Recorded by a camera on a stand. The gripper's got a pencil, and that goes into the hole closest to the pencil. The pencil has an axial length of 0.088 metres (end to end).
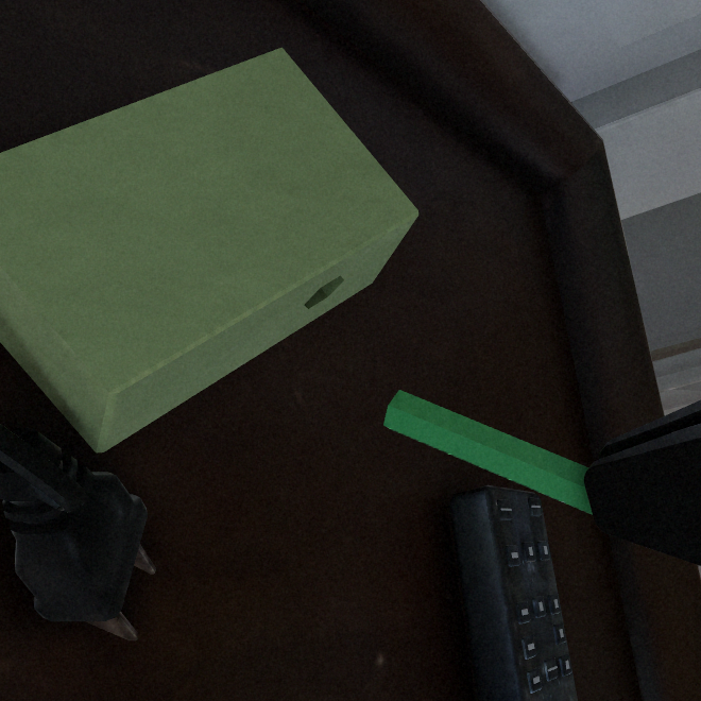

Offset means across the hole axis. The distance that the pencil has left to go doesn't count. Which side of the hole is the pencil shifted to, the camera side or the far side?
The far side, 12 mm.
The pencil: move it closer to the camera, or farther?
Closer
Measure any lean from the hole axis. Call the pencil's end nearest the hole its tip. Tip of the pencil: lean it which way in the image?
Right
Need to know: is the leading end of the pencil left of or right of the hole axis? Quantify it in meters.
0.004 m left
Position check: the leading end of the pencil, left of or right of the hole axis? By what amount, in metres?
0.004 m left
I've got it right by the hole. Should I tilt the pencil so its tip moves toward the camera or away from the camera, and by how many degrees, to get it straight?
Tip toward the camera, 17°
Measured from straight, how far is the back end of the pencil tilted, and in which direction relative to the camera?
17°, toward the camera
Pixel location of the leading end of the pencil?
(394, 409)
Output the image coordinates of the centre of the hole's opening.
(324, 292)
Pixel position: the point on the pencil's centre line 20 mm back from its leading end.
(497, 452)
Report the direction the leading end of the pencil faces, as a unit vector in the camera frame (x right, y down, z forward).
[-0.91, -0.37, 0.19]
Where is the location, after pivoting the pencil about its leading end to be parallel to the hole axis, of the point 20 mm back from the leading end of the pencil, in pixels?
(468, 496)
